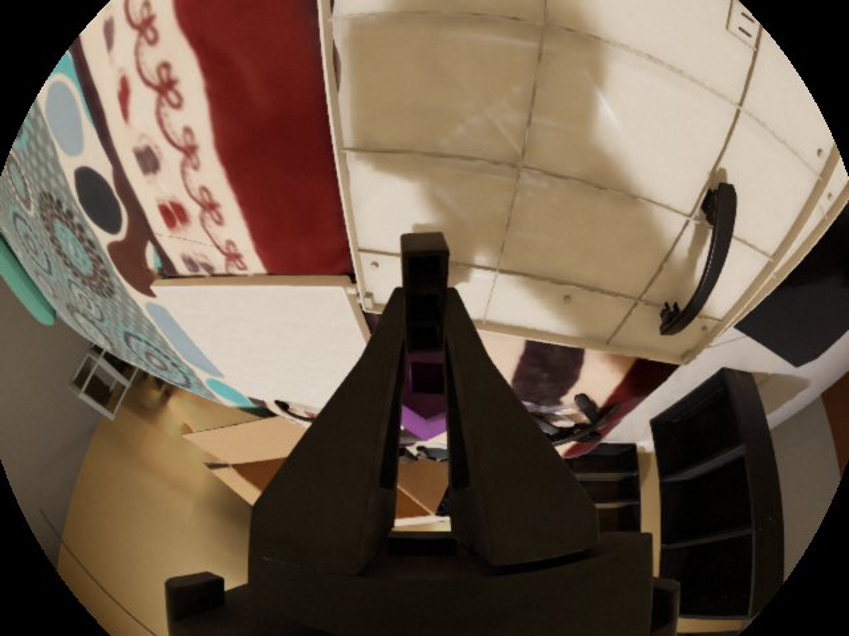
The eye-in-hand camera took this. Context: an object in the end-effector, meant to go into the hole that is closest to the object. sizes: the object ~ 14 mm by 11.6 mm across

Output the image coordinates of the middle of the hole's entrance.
[429, 377]

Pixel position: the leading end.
[423, 342]

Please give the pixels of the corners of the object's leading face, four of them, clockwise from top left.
[404, 332], [438, 330], [443, 351], [406, 354]

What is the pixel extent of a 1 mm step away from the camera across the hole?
1.9

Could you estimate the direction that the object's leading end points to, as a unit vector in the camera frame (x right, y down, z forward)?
[-0.01, 0.74, 0.68]

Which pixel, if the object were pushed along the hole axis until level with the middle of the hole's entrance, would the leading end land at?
[423, 374]

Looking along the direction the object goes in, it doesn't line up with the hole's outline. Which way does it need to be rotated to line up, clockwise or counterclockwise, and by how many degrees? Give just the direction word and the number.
clockwise 11

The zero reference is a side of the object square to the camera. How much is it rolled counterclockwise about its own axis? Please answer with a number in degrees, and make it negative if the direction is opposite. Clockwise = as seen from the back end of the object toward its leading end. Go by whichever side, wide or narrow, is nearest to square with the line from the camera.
7

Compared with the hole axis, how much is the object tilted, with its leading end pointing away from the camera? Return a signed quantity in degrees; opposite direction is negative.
-8

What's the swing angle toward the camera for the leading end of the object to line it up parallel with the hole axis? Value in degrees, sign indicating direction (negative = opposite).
-8

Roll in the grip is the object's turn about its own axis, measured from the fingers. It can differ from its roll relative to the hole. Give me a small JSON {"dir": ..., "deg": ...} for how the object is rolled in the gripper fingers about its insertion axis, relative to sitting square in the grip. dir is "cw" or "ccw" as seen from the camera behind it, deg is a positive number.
{"dir": "ccw", "deg": 7}

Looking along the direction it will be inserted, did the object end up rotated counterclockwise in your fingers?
Yes

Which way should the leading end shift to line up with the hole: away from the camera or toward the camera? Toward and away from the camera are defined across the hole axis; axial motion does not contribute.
toward

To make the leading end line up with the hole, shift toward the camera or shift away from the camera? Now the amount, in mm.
toward, 1.7 mm

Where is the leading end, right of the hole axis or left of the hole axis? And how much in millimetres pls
left, 2.6 mm

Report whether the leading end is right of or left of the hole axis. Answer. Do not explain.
left
